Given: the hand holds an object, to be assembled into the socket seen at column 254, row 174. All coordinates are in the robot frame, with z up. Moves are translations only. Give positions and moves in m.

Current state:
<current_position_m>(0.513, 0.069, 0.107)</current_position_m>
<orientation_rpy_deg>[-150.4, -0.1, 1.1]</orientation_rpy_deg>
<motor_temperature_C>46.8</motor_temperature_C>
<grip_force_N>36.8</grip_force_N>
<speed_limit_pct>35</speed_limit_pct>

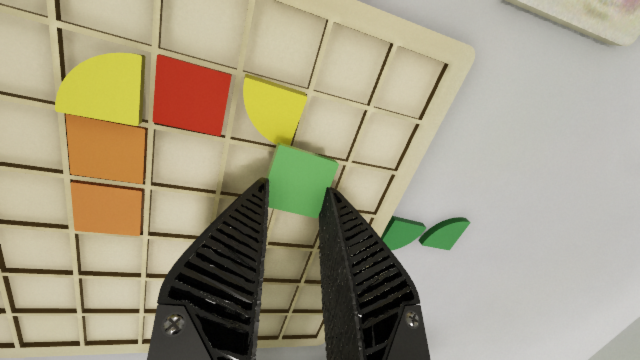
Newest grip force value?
36.8 N
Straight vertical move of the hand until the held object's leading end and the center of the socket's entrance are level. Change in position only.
(0.000, 0.000, -0.020)
